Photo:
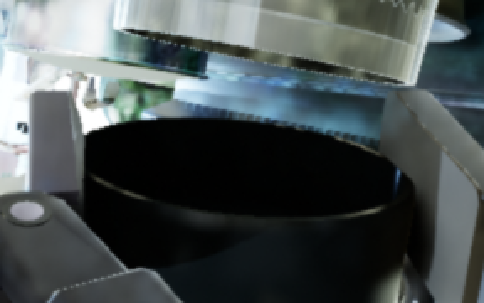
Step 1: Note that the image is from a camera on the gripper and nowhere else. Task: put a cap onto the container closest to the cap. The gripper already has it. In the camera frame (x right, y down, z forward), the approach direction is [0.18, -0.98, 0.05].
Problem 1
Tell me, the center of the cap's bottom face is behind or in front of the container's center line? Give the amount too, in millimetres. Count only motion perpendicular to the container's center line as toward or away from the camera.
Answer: Unclear from this view: somewhere between 9.0 mm in front and 15.0 mm behind. I'd look again from closer, or from another side.
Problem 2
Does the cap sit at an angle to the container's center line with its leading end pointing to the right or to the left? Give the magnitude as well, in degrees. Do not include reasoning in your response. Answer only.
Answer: 5° left
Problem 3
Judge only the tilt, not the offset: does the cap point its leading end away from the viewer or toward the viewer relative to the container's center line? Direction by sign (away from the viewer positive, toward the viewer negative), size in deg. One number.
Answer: -13
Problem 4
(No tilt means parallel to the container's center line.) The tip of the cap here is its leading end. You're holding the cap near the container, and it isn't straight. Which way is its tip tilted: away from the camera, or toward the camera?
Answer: toward
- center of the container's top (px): (259, 58)
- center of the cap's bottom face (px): (237, 160)
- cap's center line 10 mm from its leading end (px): (232, 220)
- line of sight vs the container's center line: 87°
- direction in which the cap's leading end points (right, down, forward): [0.05, -0.99, -0.16]
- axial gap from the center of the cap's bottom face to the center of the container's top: 16.7 mm
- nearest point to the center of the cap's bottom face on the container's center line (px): (241, 160)
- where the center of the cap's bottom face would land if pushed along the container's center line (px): (255, 57)
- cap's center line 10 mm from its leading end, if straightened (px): (226, 222)
